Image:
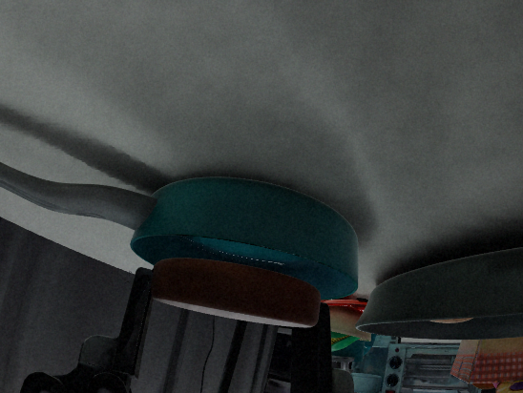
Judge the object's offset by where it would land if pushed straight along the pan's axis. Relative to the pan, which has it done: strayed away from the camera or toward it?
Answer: toward
